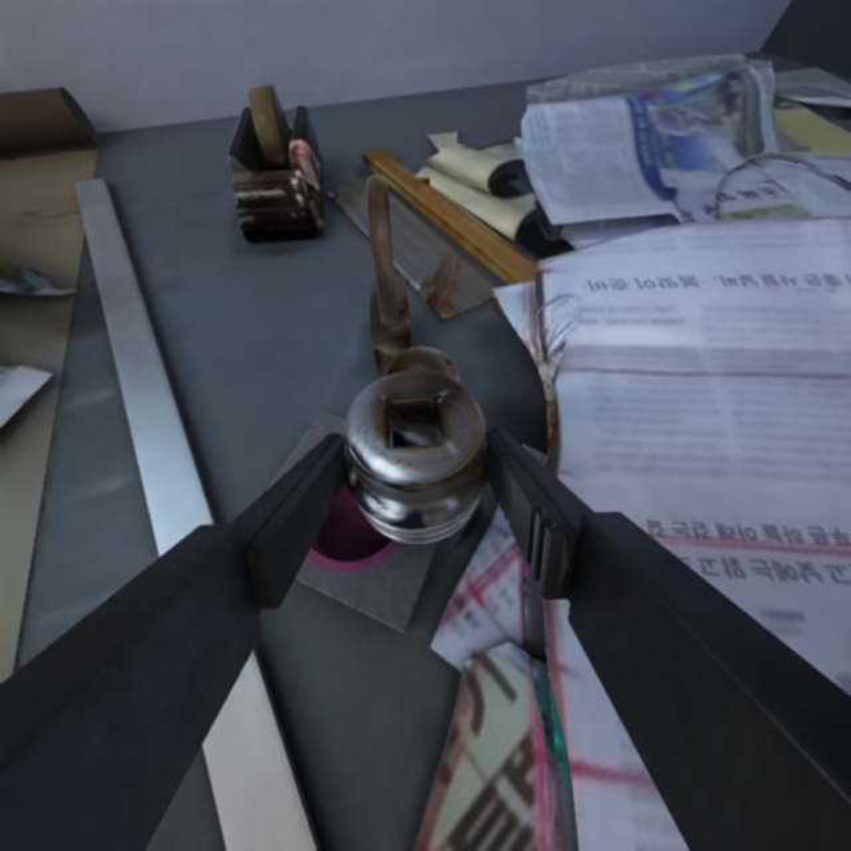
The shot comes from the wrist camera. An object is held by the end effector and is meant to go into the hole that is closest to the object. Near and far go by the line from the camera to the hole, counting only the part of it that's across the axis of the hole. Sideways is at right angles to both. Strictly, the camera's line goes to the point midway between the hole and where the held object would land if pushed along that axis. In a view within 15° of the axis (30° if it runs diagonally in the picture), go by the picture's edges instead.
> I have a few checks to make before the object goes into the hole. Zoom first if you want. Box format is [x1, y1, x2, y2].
[240, 370, 600, 730]
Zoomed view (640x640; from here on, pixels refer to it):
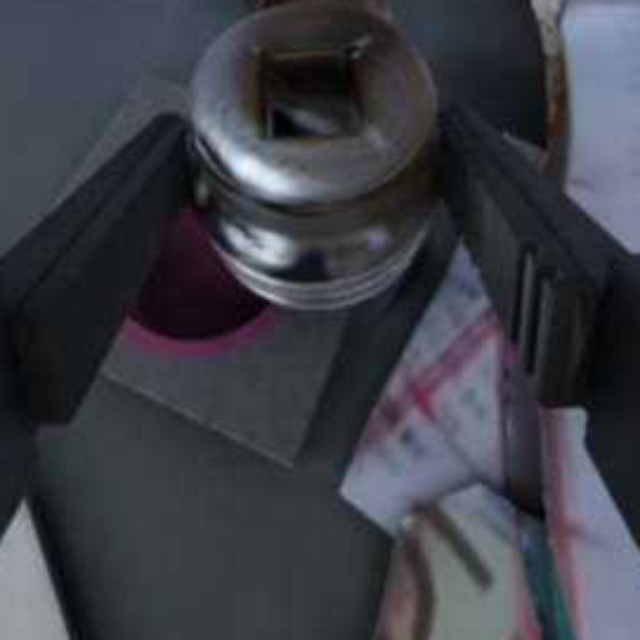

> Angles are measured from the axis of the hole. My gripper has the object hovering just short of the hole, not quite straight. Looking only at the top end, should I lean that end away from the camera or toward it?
Toward the camera.

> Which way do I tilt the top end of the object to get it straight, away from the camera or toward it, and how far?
Toward the camera, 4 degrees
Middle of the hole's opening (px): (201, 238)
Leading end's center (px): (317, 196)
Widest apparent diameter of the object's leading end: 219 px
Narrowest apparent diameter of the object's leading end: 206 px
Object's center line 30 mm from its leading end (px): (313, 119)
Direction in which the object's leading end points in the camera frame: [0.00, 0.53, 0.85]
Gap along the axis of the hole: 25.4 mm
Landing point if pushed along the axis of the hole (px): (317, 230)
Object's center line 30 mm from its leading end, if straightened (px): (317, 130)
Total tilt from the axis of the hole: 4°
